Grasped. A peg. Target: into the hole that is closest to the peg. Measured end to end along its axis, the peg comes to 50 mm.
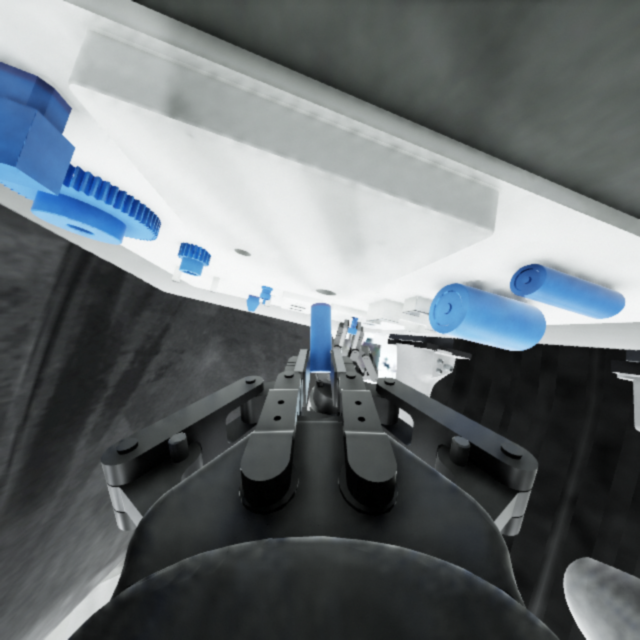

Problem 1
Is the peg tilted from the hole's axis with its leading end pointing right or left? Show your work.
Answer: Leading end at (320, 306)
50 mm back along its center line: (320, 371)
If it were straight, that would be at (307, 370)
The difference has a component of 12.7 px right
At about 1.36 px/mm, that's 12.7 / 1.36 = 9.3 mm
Its tail end leans asin(9.3 / 50) = 11° that way, so its leading end points left
Answer: Left
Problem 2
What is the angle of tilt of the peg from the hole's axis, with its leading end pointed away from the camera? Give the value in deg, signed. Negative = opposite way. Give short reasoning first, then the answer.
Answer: If it were straight, the peg would be seen about 81° from end-on
It's seen about 69° from end-on
Its tail end leans 81 - 69 = 12° toward the camera, so its leading end points away from the camera
Answer: 12
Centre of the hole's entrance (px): (326, 292)
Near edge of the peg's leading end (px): (321, 302)
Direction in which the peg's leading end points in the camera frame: [0.00, -0.95, 0.30]
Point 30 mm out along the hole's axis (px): (318, 329)
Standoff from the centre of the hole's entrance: 12.1 mm
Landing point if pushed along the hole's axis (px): (323, 291)
